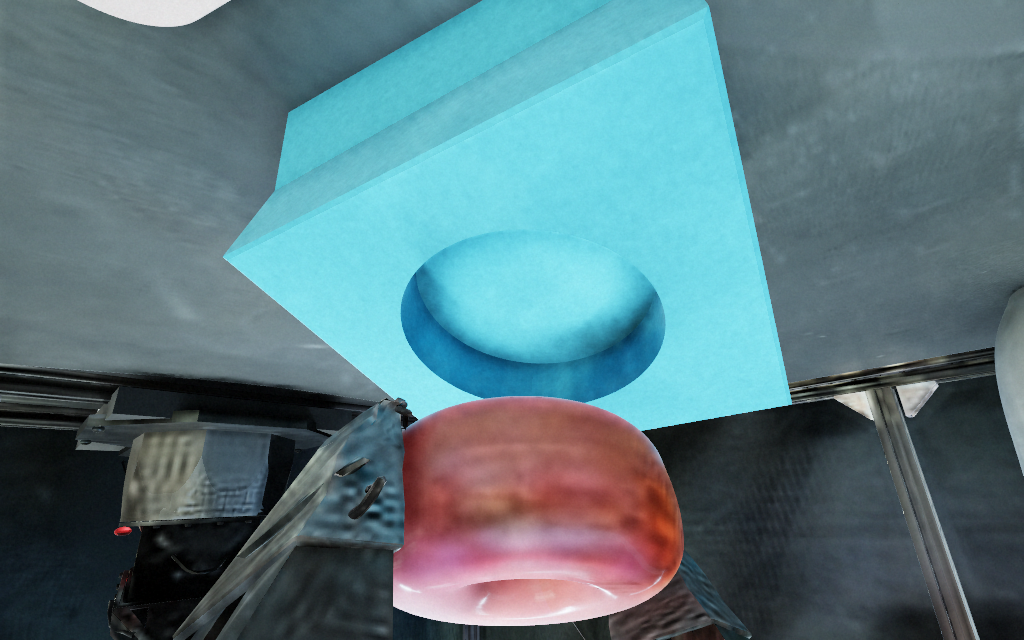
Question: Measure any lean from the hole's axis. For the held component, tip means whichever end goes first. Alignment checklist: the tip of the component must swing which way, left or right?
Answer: right

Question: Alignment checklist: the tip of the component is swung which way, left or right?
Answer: left

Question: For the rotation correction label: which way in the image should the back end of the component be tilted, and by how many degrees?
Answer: Left, 6°

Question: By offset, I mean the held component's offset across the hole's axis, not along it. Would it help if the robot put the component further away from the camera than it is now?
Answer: No

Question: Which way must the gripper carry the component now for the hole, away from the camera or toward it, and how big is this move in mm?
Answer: Toward the camera, 7 mm.

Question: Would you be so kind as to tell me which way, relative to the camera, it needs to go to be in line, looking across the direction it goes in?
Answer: Toward the camera
